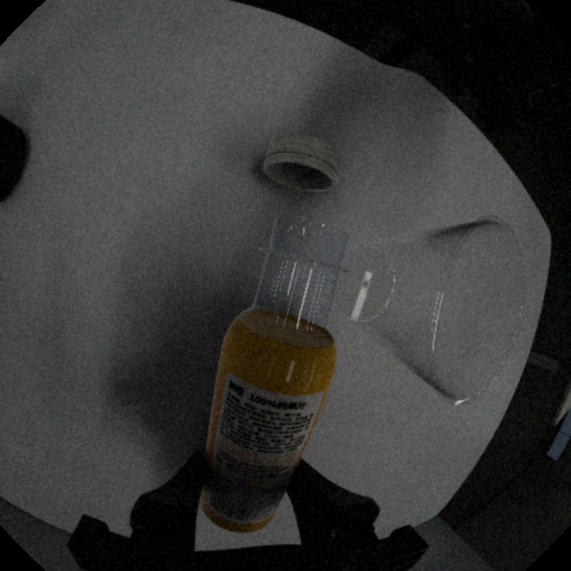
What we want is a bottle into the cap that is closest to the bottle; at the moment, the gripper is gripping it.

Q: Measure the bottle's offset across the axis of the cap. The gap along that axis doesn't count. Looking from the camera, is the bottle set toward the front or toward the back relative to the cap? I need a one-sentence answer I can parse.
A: It is set toward the front.
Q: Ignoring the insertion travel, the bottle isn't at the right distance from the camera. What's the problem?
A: It's too close to the camera.
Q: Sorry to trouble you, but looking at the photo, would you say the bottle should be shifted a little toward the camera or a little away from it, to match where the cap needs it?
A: away
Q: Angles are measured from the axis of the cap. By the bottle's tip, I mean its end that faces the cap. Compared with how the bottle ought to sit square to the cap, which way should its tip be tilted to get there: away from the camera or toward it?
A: Away from the camera
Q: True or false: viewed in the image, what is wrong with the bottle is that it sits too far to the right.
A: True
